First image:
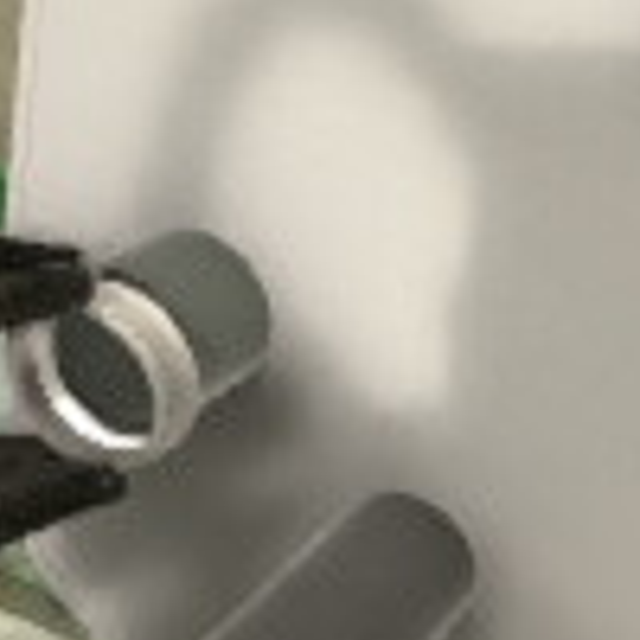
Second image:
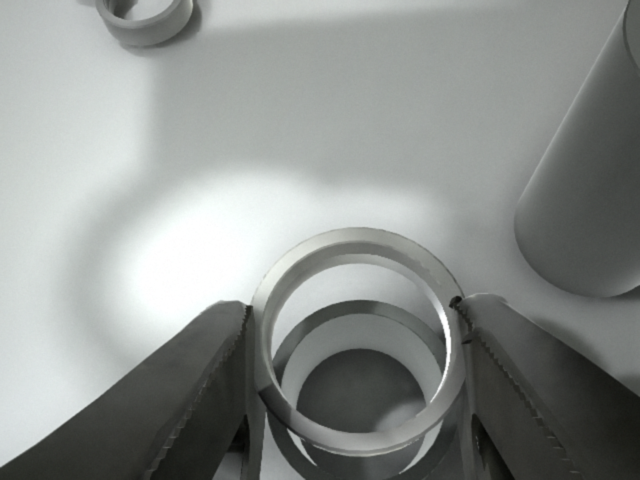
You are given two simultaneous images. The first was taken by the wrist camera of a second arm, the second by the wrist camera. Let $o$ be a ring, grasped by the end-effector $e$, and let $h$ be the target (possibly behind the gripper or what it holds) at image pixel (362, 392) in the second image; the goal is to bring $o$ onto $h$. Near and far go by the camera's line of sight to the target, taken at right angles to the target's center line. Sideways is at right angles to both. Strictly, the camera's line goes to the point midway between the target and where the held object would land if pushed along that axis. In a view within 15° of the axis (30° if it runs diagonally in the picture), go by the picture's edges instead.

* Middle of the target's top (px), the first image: [117, 352]
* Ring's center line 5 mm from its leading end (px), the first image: [97, 379]
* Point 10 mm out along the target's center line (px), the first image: [74, 376]
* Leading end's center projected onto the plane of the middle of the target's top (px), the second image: [358, 356]
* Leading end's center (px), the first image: [120, 367]
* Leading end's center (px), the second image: [358, 346]
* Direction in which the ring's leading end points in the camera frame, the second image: [0.07, 0.37, 0.92]
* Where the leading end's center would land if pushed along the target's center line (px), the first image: [145, 352]

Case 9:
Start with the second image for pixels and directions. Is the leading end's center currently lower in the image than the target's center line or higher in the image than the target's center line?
Higher
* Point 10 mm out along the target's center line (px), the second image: [363, 379]

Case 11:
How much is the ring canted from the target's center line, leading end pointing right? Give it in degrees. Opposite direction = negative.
1
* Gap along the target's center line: 6.2 mm
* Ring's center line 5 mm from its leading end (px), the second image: [357, 337]

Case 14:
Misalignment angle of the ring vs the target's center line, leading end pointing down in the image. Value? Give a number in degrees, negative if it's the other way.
-1

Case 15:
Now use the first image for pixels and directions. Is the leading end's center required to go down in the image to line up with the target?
No
